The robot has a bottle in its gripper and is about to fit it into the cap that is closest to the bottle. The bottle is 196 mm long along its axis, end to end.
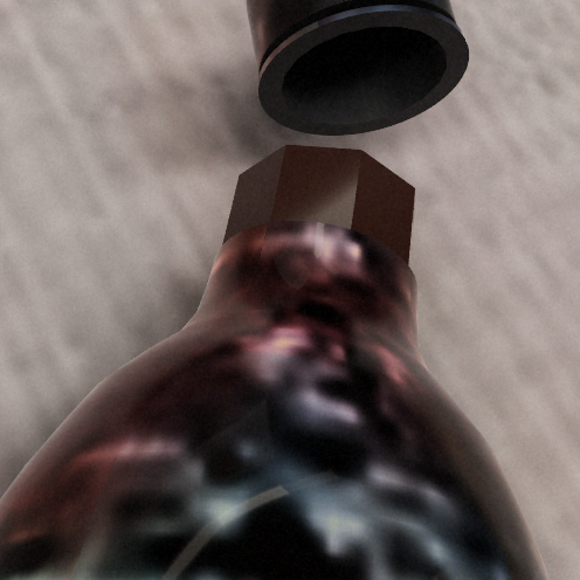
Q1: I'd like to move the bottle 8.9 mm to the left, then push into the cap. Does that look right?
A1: Not yet. That move goes the wrong way. Tilt the bottle's rear end 15.8 degrees to the right and 13.1 degrees away from the viewer, pivoting on its leading end. Move the bottle 8.9 mm to the right. Then push it straight in.
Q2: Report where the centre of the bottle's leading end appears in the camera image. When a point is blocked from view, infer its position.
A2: [327, 203]
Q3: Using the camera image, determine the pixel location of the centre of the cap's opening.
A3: [364, 78]
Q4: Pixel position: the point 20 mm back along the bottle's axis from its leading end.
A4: [307, 331]
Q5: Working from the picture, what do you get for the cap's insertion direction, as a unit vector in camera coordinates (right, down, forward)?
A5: [-0.16, -0.84, 0.51]
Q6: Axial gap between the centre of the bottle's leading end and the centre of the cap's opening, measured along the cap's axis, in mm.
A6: 18.6 mm
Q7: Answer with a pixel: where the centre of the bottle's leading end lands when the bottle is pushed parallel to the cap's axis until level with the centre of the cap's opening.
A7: [304, 91]
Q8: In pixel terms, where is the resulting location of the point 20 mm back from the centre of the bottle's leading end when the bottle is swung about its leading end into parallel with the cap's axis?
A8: [356, 343]
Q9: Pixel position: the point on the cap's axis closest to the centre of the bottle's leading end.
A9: [391, 190]
